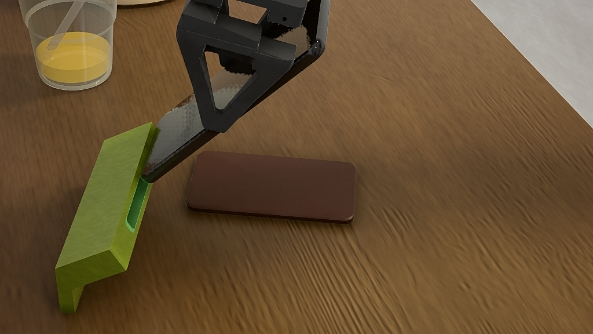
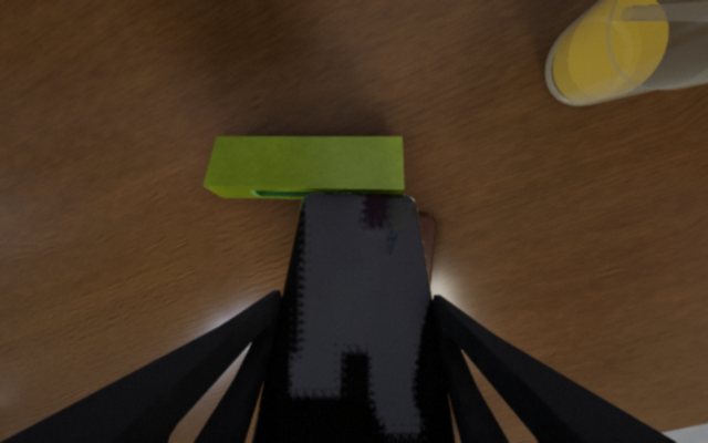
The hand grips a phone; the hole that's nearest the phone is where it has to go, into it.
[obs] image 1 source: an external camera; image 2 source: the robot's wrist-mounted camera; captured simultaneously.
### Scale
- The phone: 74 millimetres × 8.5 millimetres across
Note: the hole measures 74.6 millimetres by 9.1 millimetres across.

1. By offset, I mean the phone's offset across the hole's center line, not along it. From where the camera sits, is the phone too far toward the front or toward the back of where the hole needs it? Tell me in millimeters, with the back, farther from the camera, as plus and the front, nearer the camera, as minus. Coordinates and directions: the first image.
+28.8 mm
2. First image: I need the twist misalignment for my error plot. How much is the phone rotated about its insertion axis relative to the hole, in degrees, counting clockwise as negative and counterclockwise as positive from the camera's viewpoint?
-2°
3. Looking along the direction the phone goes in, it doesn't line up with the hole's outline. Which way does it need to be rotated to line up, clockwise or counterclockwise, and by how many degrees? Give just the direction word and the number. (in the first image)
counterclockwise 2
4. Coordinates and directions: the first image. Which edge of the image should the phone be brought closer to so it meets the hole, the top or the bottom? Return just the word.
bottom
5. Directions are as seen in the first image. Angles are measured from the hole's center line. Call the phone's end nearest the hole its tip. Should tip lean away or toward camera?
toward
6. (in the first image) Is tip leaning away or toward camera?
away
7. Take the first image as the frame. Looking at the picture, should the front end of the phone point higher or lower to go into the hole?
higher
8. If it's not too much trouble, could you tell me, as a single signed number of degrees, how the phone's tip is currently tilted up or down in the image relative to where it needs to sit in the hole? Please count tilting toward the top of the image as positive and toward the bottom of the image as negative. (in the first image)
-14°
